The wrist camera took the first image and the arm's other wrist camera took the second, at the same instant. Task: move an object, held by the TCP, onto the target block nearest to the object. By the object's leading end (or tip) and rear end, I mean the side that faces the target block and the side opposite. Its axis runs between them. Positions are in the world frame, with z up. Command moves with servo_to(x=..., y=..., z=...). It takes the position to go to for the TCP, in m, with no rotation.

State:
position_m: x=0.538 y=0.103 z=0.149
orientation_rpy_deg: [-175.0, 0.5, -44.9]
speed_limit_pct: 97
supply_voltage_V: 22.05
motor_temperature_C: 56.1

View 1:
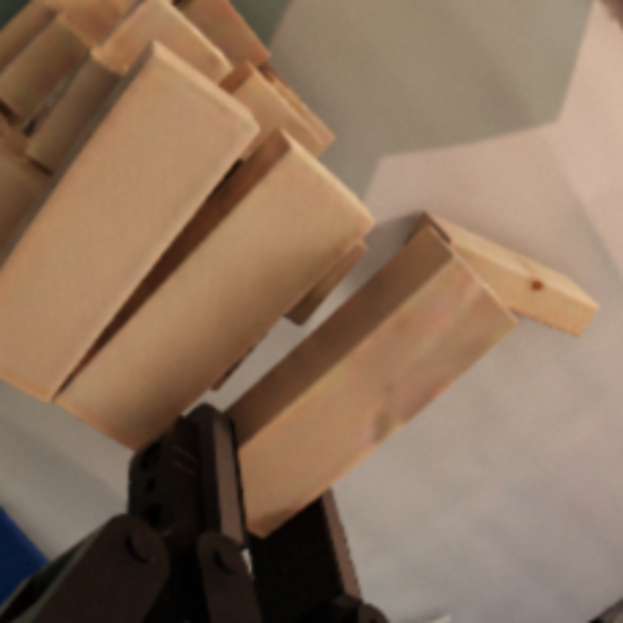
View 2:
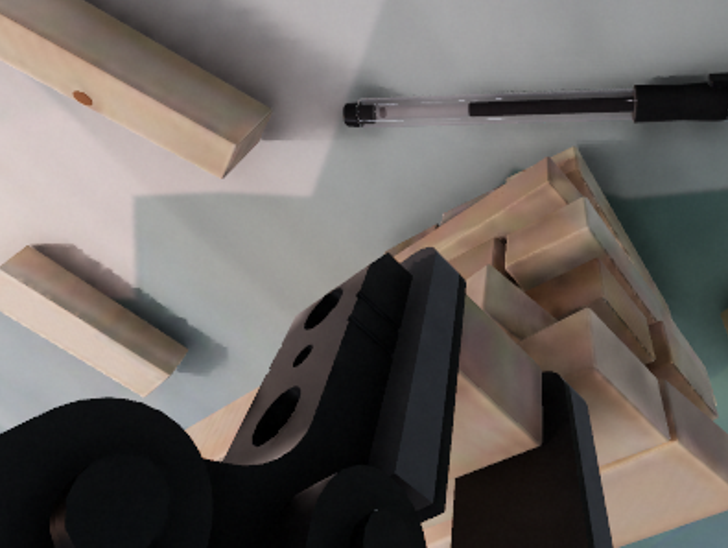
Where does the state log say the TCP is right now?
x=0.538 y=0.103 z=0.149
